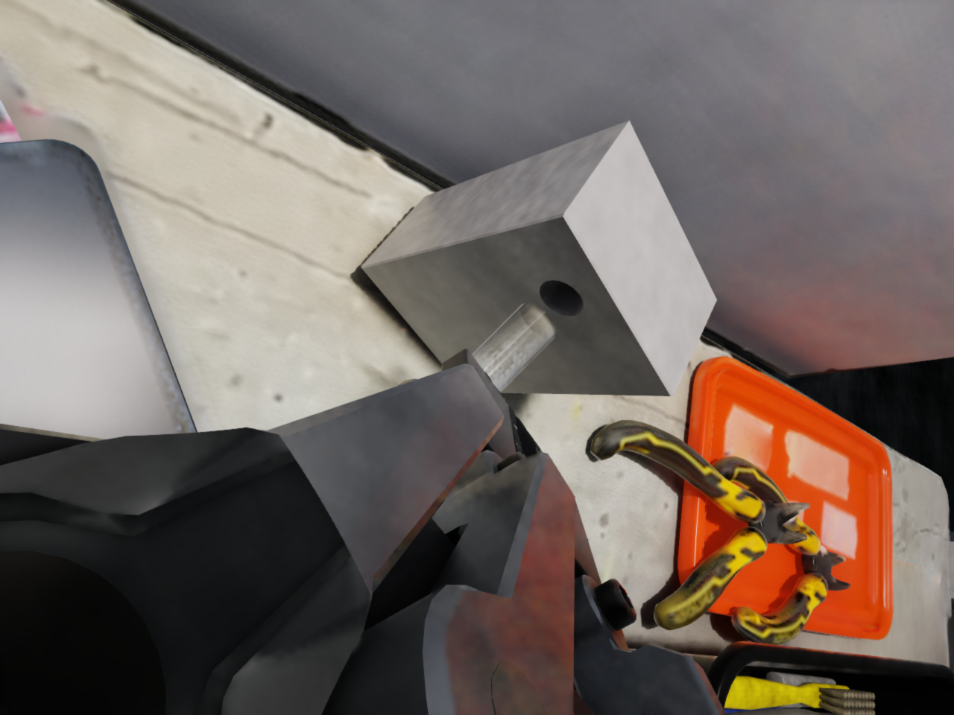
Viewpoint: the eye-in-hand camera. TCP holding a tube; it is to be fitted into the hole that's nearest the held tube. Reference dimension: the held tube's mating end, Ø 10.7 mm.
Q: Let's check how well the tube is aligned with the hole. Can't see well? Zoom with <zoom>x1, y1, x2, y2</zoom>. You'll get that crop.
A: <zoom>430, 190, 620, 380</zoom>
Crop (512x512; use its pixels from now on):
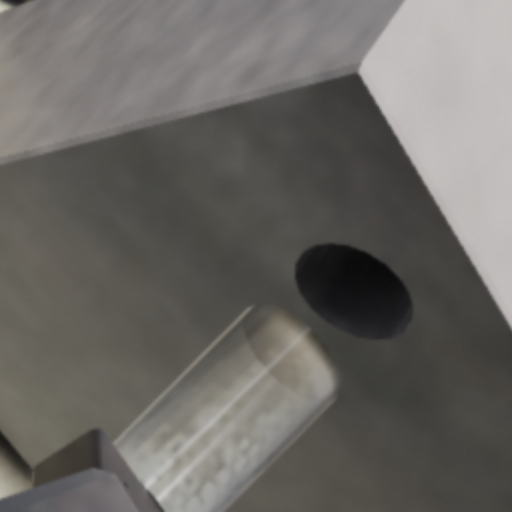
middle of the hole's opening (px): (353, 292)
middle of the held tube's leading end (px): (291, 353)
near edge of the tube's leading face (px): (307, 325)
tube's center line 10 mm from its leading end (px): (216, 428)
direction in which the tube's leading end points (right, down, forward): [0.66, -0.65, 0.38]
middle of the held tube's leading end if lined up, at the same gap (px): (306, 366)
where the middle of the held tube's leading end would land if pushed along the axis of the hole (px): (339, 280)
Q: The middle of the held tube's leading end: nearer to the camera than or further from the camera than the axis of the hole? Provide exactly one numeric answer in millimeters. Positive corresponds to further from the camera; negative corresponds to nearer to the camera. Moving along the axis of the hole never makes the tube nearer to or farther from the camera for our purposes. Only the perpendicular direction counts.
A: -0.5
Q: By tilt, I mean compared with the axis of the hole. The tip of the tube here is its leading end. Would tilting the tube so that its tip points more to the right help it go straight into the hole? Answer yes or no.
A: no
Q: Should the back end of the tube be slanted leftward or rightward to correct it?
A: It should be slanted rightward.
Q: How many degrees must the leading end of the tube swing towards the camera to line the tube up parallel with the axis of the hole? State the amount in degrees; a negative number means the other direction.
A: -5.5
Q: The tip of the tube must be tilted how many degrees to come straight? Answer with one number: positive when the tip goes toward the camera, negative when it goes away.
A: -5.5°
